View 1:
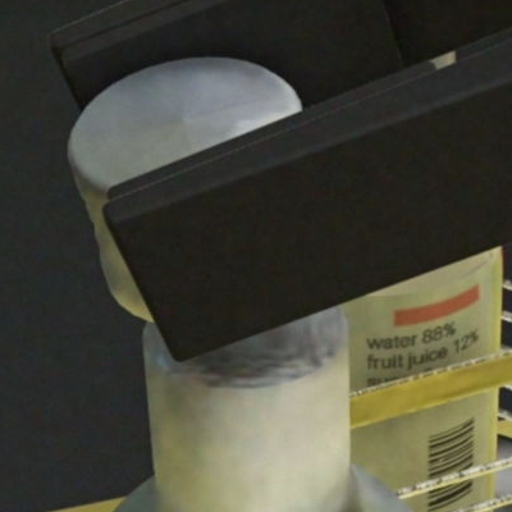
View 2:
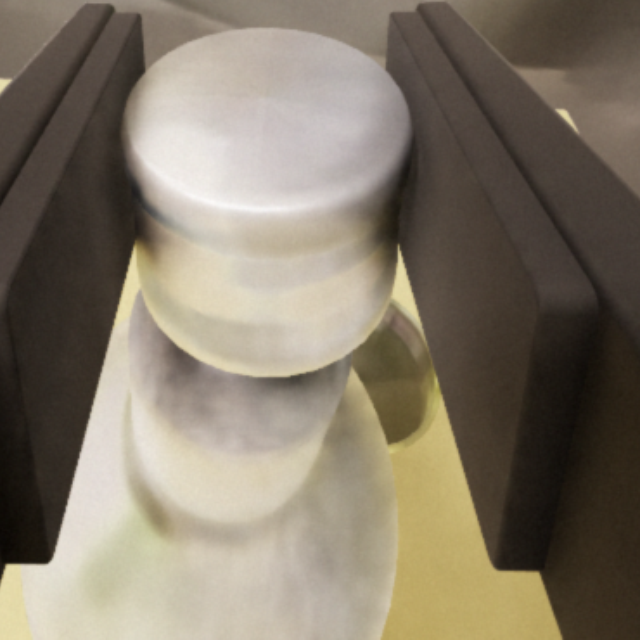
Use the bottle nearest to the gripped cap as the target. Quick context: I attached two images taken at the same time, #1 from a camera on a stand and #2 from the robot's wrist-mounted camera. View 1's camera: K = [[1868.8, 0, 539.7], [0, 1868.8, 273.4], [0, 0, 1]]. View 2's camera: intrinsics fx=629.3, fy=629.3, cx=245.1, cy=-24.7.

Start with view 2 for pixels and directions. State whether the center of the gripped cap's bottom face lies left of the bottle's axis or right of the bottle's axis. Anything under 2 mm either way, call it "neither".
neither
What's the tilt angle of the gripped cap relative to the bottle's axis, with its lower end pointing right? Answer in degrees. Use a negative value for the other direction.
7
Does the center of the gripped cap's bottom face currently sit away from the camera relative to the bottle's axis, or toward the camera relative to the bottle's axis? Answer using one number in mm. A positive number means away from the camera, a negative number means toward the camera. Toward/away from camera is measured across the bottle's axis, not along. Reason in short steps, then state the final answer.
View 2: lower end at (265, 255), bottle at (241, 325)
View 1: lower end at (218, 258), bottle at (246, 332)
Let g be the gap along the axis, d the offset away from view 2's camera, and s the offset to the right in view 2
s ≈ 1.3 mm
In view 2 it looks 7.4 mm out along the axis: 0.43 g + 0.9 d - 0.02 s = 7.4
In view 1 it looks 9.8 mm out along the axis: 0.83 g - 0.02 d + 0.56 s = 9.8
Solving: g = 11.0 mm, d = 3.0 mm
=> 3.0
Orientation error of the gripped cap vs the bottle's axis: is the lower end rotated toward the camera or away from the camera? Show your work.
If it were straight, the gripped cap would be seen about 31° from end-on
It's seen about 40° from end-on
Its tail end leans 40 - 31 = 9° away from the camera, so its lower end points toward the camera
=> Toward
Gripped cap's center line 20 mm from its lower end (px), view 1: (187, 135)
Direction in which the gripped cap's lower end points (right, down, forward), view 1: [0.08, 0.75, 0.65]
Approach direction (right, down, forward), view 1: [-0.04, 0.85, 0.53]
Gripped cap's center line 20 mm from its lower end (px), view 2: (266, 116)
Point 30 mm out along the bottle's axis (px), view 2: (268, 171)
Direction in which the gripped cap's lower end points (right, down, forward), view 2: [0.01, 0.90, 0.44]
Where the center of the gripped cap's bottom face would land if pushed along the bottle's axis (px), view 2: (256, 303)
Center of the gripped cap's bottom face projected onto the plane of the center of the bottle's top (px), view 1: (222, 328)
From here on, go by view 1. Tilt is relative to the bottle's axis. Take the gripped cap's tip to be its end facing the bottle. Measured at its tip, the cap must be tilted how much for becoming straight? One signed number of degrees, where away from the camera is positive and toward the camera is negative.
-8°
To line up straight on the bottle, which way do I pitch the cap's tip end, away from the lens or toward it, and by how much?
Toward the lens, 8°
